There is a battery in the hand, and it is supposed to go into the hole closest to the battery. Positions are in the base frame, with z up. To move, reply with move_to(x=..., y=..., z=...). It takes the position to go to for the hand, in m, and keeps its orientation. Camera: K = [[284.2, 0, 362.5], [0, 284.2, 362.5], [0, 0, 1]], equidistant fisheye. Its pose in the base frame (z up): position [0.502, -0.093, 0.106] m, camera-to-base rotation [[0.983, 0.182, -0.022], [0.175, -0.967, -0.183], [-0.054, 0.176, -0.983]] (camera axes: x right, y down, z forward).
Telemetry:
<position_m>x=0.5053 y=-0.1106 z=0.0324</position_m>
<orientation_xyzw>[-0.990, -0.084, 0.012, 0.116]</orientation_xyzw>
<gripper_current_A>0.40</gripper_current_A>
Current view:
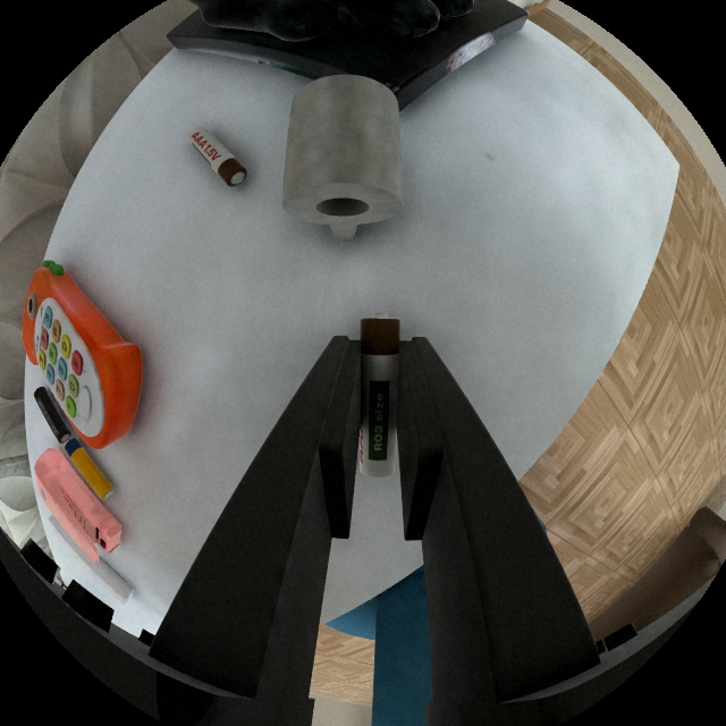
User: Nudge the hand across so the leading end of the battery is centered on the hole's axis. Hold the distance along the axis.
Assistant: move_to(x=0.4963, y=-0.1122, z=0.0352)
